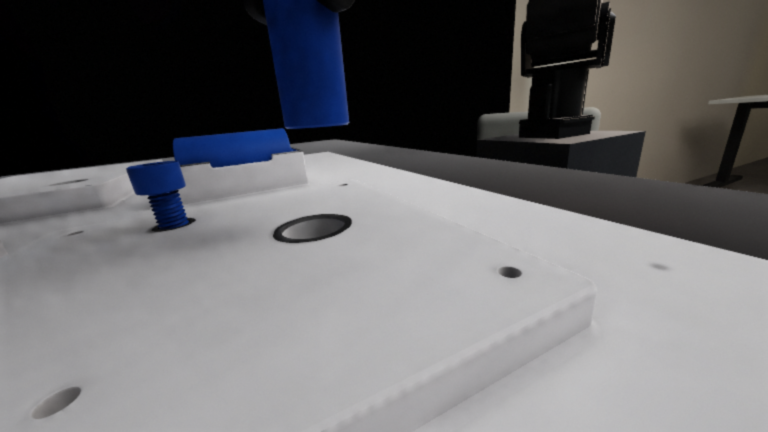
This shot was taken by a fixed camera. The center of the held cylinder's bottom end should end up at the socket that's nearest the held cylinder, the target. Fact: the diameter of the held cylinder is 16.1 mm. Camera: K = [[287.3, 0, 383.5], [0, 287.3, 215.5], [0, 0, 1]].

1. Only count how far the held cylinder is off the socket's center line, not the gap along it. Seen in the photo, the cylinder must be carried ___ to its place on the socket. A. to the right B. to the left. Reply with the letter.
B

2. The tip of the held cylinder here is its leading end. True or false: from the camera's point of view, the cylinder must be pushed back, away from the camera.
False

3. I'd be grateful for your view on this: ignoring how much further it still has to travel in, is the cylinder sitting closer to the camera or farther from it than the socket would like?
farther
